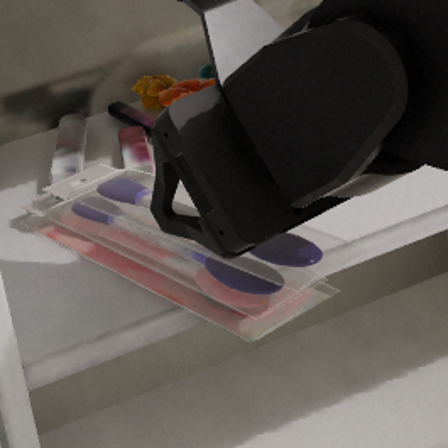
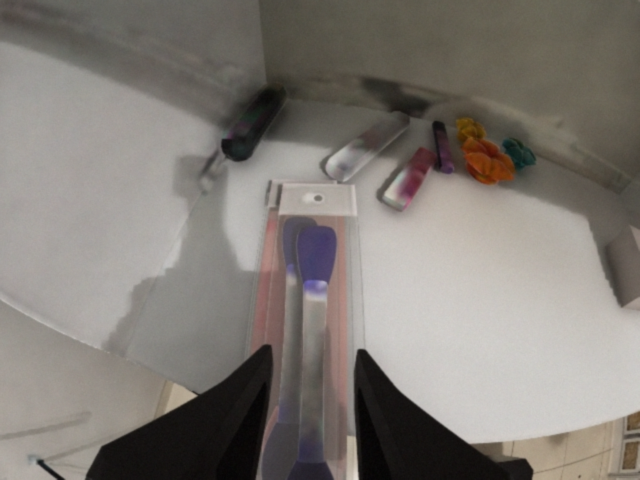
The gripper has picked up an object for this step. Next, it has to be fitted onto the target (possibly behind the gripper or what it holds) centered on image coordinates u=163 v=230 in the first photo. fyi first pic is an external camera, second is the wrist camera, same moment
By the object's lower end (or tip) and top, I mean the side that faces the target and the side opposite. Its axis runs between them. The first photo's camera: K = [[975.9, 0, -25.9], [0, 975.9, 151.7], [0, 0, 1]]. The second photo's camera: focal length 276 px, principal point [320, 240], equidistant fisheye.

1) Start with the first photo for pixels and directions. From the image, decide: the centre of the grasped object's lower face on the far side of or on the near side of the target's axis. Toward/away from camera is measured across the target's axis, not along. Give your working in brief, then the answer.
The first photo: lower end at [178, 218], target at [163, 230]
The second photo: lower end at [314, 345], target at [291, 343]
Let g be the gap along the axis, d the offset away from the first photo's camera, and s the offset to the right in the first photo
s ≈ 8.5 mm
In the first photo it looks 5.0 mm out along the axis: 0.89 g + 0.45 d = 5.0
In the second photo it looks 8.7 mm across the axis (right is positive): 0.89 d + 0.46 s = 8.7
Solving: g = 2.9 mm, d = 5.4 mm
Final answer: Far side
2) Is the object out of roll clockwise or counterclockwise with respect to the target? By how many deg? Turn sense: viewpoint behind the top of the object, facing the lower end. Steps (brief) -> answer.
Across its lower end, its midline runs from [145, 234] to [209, 202]
Matched to the target, that would run from [145, 234] to [209, 202]
So it's rolled about 0°
Final answer: 0°
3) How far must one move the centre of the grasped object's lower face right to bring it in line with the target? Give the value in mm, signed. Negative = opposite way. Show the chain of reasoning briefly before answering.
Lower end at [178, 218], target at [163, 230]
Gap along the axis ≈ 2.9 mm
Pushed straight on, it lands at [179, 223]
Its miss has a component of 16.6 px right
Scale that way ≈ 1.96 px/mm
Offset = 16.6 / 1.96 = 8.5 mm
Final answer: -8.5
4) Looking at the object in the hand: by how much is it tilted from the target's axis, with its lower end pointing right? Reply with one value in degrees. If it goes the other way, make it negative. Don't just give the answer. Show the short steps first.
Lower end at [178, 218]
10 mm back along its center line: [175, 201]
If it were straight, that would be at [175, 201]
The difference has a component of 0.3 px left
At about 1.97 px/mm, that's 0.3 / 1.97 = 0.2 mm
Its top leans asin(0.2 / 10) = 1° that way, so its lower end points right
Final answer: 1
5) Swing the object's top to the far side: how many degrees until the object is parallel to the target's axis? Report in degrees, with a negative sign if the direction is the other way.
-1
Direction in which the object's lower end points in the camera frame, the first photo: [0.22, 0.92, 0.34]
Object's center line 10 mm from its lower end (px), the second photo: [313, 340]
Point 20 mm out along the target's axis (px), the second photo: [287, 333]
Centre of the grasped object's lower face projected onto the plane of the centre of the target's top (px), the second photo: [314, 346]
